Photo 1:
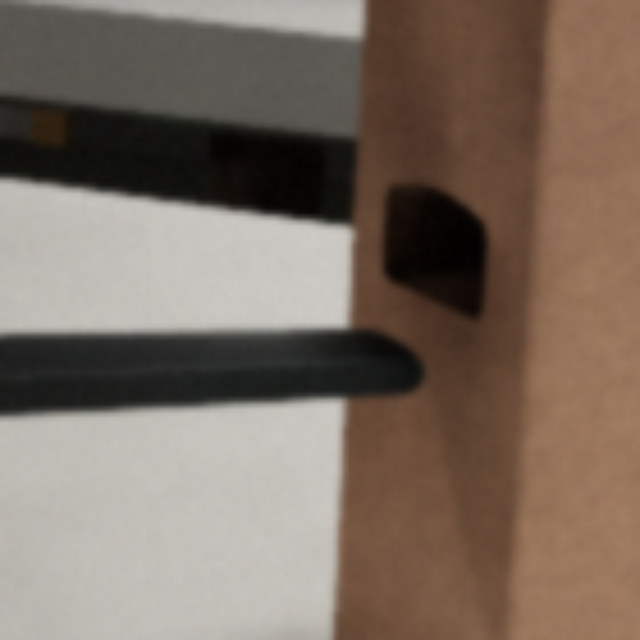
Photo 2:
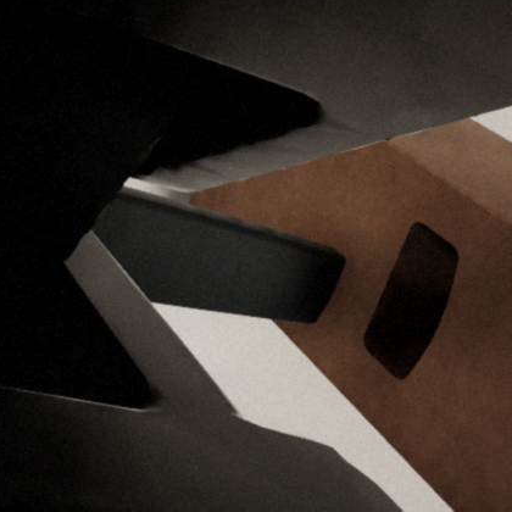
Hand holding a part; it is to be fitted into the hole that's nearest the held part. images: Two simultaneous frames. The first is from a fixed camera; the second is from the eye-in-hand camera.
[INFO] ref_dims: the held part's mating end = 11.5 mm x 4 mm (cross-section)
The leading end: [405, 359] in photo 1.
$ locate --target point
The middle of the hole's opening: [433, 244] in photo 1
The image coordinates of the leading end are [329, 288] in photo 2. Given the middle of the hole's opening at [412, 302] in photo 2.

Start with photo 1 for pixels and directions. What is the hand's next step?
Tilt the part's back end 4° down in the image and 3° toward the camera, pivoting on its leading end. Shift the part 9 mm up in the image. Then guide it straight in.
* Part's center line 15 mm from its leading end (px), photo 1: [239, 363]
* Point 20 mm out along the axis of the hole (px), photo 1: [221, 260]
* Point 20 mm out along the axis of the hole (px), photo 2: [275, 282]
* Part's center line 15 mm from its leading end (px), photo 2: [236, 268]
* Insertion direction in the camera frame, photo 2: [0.86, 0.21, 0.46]
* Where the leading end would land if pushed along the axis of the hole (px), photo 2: [356, 292]
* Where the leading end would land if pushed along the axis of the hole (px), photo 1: [449, 354]
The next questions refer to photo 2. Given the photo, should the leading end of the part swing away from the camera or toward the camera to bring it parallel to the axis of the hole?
Toward
